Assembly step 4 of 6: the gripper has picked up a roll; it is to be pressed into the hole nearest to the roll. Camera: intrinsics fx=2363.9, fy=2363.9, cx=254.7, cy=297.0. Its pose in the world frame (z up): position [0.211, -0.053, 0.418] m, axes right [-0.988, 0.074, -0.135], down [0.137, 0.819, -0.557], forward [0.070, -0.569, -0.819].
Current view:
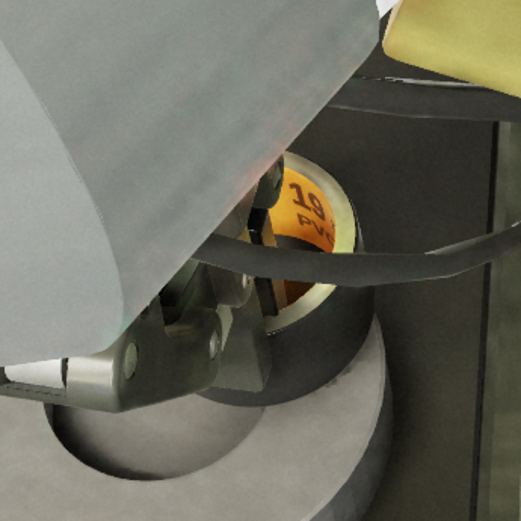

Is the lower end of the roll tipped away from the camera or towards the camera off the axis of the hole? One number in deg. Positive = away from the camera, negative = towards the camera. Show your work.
If it were straight, the roll would be seen about 35° from end-on
It's seen about 35° from end-on
Its tail end leans 35 - 35 = 0°
Final answer: 0
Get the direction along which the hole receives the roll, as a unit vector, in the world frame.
[0.00, 0.00, -1.00]
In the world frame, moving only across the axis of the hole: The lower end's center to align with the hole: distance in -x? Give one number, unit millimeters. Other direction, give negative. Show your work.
Move right ≈ -24.1 mm, along [-0.99, -0.16, 0.00]
Move away from the camera ≈ -7.8 mm, along [0.16, -0.99, 0.00]
x: -24.1 × -0.99 + -7.8 × 0.16 = 22.6 mm
Final answer: -22.6
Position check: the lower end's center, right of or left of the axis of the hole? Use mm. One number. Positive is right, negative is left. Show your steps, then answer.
Lower end at (260, 310), hole at (156, 377)
Gap along the axis ≈ 1.5 mm
Pushed straight in, it lands at (261, 314)
Its miss has a component of 118.1 px right
Scale that way ≈ 4.91 px/mm
Offset = 118.1 / 4.91 = 24.1 mm
Final answer: 24.1
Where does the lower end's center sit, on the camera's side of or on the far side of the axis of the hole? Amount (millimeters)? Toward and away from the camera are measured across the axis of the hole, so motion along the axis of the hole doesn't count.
Far side, 7.8 mm
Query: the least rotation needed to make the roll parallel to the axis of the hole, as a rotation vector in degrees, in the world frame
[-1, -1, 0]
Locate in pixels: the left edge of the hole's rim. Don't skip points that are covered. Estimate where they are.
(41, 409)
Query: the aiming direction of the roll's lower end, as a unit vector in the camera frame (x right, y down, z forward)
[0.16, 0.56, 0.81]
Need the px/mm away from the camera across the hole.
4.1
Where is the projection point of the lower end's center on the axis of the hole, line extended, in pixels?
(155, 373)
